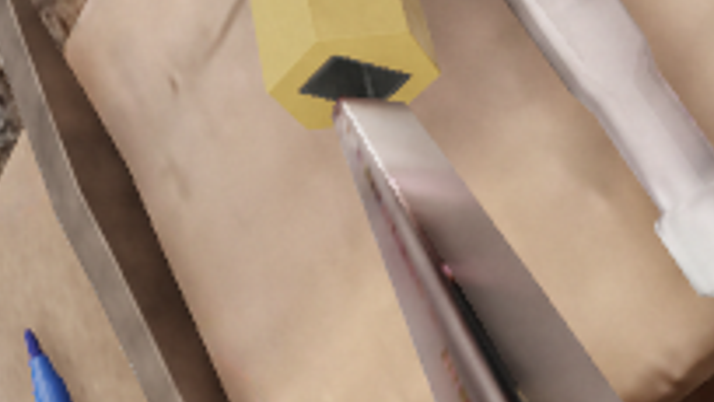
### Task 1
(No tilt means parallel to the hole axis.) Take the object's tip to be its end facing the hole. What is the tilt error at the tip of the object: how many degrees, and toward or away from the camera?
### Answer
15° away from the camera
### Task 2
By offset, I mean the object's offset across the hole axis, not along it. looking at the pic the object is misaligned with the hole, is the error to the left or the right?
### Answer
to the right
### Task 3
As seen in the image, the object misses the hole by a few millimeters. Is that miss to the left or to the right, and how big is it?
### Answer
To the right, 1.2 mm
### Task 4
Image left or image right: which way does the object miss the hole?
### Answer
Image right
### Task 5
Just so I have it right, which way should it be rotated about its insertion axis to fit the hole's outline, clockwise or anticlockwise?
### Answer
Clockwise
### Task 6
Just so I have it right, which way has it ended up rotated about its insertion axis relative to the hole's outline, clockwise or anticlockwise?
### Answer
Anticlockwise
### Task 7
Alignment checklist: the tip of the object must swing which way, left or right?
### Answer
right
